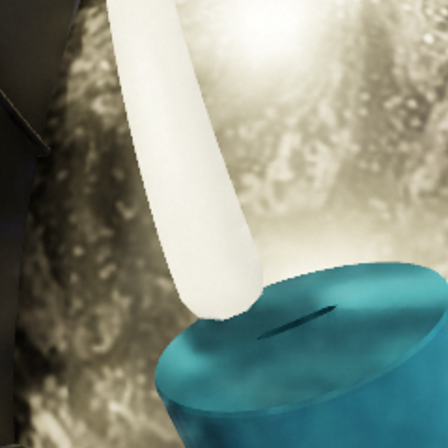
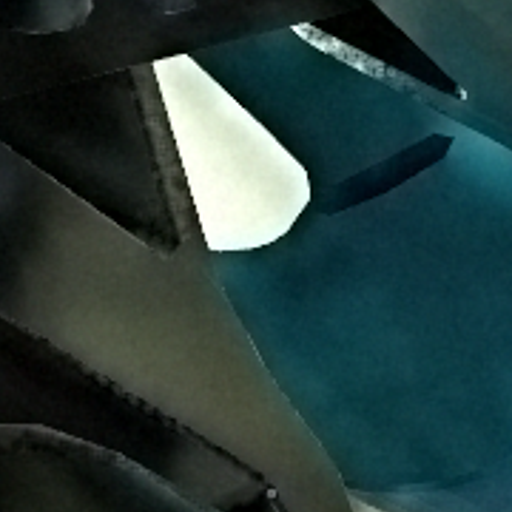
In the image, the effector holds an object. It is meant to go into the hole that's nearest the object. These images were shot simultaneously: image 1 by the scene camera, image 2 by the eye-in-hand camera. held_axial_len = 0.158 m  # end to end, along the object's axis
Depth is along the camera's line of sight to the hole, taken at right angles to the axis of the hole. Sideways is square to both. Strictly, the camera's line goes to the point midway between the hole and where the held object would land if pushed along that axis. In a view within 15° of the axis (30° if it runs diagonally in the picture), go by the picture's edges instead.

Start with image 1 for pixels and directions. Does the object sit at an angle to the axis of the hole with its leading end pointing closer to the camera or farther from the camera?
closer
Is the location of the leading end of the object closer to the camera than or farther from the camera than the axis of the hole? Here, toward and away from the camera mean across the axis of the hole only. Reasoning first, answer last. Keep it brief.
Image 1: leading end at (235, 315), hole at (298, 322)
Image 2: leading end at (271, 233), hole at (383, 177)
Let g be the gap along the axis, d the offset away from image 1's camera, and s the offset to the right in image 1
s ≈ -8.3 mm
In image 1 it looks 3.6 mm out along the axis: 0.93 g + 0.37 d + 0.02 s = 3.6
In image 2 it looks 9.1 mm across the axis (down is positive): -0.66 d - 0.76 s = 9.1
Solving: g = 5.7 mm, d = -4.2 mm
Answer: closer
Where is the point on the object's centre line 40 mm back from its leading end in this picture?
(146, 52)
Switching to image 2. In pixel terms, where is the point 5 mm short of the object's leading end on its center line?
(236, 202)
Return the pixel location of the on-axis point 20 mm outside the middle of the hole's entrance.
(269, 95)
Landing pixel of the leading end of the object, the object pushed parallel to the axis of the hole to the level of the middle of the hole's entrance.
(303, 254)
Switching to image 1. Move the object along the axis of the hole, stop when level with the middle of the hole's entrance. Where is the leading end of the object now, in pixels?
(249, 350)
